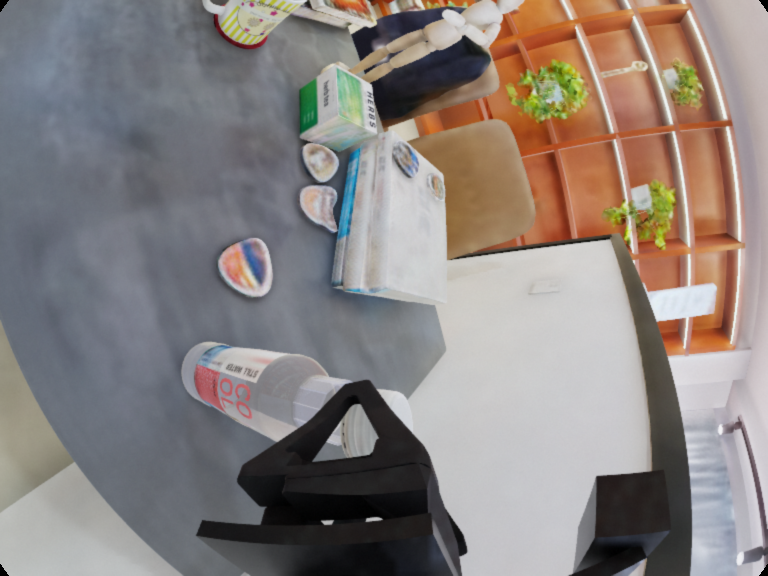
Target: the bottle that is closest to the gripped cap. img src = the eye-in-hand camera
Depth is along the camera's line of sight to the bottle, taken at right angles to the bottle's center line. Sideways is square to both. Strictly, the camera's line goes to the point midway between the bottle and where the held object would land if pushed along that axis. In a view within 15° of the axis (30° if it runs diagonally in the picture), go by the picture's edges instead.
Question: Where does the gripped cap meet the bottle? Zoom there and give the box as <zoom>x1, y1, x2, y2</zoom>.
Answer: <zoom>280, 330, 420, 470</zoom>
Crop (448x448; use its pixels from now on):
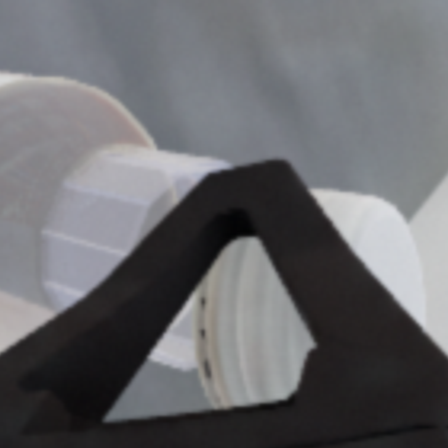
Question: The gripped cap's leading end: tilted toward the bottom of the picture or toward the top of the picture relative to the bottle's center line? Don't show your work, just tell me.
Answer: Down
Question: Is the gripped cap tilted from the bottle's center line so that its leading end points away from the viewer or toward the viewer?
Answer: Toward
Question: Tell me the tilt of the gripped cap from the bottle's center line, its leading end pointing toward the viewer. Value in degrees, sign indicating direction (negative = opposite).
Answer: 13
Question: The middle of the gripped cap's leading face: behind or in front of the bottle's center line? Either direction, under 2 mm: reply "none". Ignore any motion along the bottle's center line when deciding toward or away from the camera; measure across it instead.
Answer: Behind
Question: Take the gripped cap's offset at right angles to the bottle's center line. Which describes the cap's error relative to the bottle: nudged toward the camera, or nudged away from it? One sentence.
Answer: It's nudged away from the camera.
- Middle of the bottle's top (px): [204, 266]
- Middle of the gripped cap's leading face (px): [250, 316]
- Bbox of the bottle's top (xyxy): [122, 161, 274, 368]
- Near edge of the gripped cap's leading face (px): [192, 297]
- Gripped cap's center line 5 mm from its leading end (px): [277, 316]
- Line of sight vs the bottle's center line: 47°
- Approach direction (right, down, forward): [-0.79, 0.08, 0.61]
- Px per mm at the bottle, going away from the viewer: 4.2
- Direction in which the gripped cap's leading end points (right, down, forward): [-0.92, 0.16, 0.36]
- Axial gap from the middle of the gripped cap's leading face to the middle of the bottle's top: 5.7 mm
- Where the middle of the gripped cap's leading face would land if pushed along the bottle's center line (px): [225, 309]
